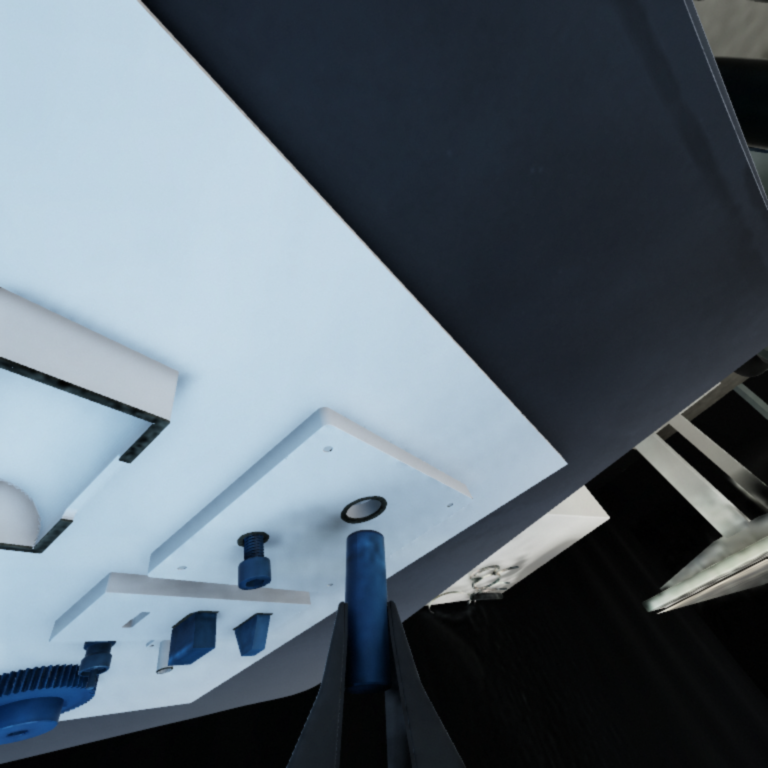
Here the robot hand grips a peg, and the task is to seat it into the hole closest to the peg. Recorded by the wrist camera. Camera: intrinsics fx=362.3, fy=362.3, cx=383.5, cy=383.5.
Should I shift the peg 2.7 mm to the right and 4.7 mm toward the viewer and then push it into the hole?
Not yet. That move goes the wrong way. Swing the peg's rear end 13° to the right and 3° away from the viewer, pivoting on its leading end. Shift the peg 2.7 mm to the right and 4.7 mm away from the viewer. Then slide it straight in.
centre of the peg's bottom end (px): [365, 538]
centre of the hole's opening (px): [364, 510]
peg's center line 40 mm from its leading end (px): [367, 653]
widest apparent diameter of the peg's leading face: 37 px
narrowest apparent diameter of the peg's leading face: 18 px
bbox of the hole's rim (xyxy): [346, 499, 381, 520]
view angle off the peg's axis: 64°
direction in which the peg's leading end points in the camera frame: [-0.05, -0.66, 0.75]
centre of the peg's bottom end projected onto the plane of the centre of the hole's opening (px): [357, 506]
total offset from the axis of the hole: 5.5 mm
